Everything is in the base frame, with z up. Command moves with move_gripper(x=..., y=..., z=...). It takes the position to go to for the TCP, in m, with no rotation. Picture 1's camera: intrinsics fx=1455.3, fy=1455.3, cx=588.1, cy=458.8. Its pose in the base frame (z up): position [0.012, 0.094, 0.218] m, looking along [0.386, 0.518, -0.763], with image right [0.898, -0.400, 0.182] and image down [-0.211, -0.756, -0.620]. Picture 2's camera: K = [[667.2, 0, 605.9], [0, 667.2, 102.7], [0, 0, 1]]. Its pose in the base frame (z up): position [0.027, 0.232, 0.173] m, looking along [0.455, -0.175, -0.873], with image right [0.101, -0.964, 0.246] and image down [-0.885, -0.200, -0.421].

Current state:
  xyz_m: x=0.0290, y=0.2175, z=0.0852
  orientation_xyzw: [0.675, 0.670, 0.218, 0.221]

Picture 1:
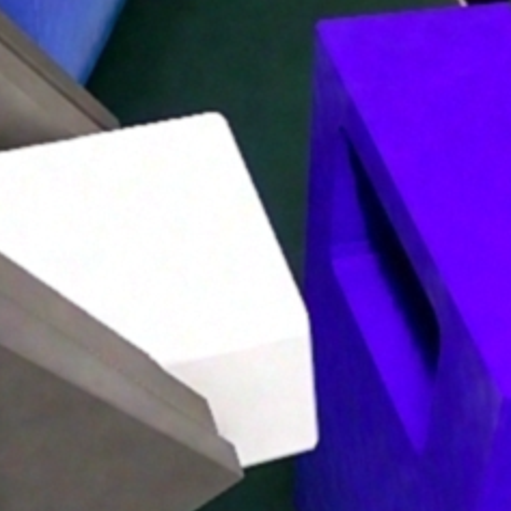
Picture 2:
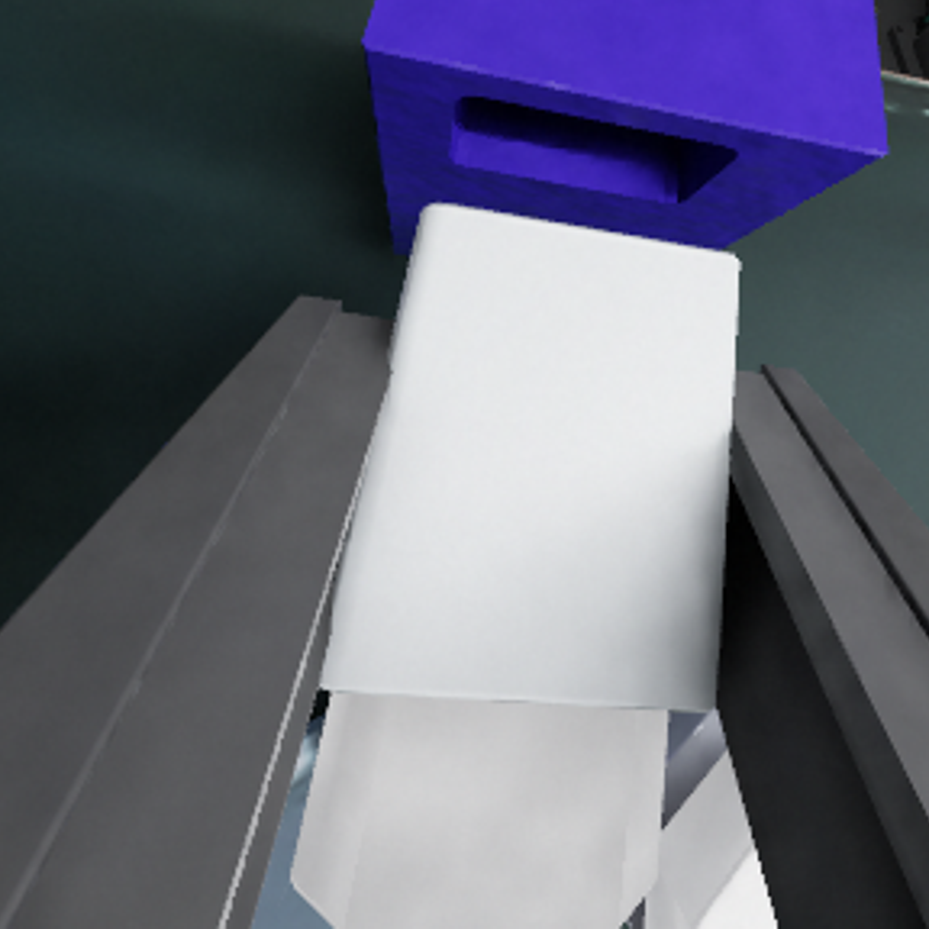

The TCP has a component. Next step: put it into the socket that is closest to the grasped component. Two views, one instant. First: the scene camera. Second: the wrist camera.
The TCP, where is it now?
x=0.0290, y=0.2175, z=0.0852
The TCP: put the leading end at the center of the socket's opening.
move_gripper(x=0.0430, y=0.2165, z=0.0808)
